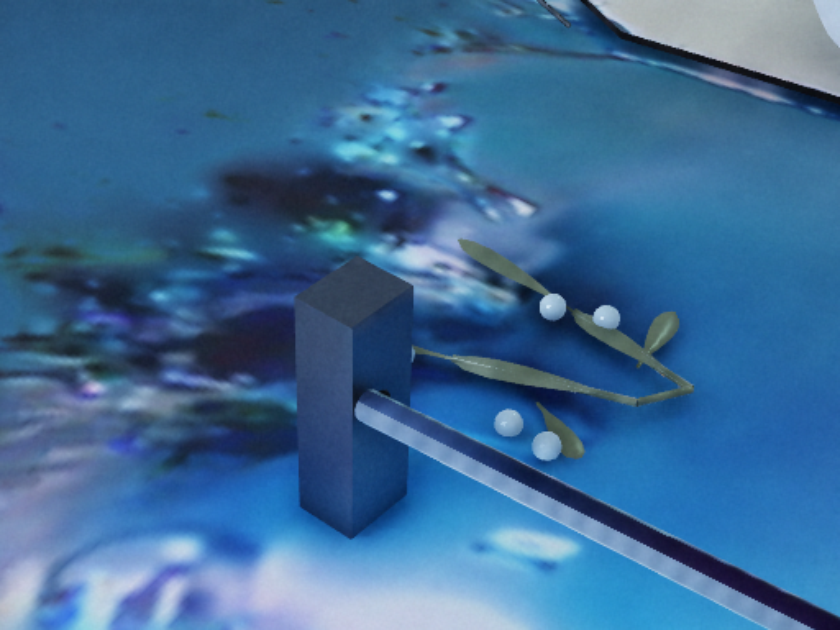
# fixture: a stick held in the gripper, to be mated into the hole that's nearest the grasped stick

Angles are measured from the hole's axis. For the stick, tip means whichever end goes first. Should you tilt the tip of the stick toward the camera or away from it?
toward
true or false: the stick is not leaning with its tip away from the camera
false
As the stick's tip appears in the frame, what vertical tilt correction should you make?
Tip tilted up
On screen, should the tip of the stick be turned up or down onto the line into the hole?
up
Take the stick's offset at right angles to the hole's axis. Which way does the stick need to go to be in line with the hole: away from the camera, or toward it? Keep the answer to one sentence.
It needs to go away from the camera.
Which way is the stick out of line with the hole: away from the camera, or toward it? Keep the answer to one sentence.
It is out of line toward the camera.
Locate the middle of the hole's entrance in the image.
(377, 407)
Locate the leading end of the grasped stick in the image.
(366, 404)
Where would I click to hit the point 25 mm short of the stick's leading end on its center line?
(428, 436)
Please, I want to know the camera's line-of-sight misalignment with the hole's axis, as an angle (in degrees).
61
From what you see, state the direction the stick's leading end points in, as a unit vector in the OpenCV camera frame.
[-0.76, -0.34, 0.55]
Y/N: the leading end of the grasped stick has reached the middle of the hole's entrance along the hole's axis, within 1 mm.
yes
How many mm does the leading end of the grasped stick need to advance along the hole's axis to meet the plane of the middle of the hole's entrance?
0.5 mm
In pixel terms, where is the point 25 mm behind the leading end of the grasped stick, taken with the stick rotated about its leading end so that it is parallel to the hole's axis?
(429, 441)
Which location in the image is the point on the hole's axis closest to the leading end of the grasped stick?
(378, 408)
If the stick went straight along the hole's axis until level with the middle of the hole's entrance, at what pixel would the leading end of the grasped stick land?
(365, 404)
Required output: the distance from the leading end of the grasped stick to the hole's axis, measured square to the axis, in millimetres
7.7
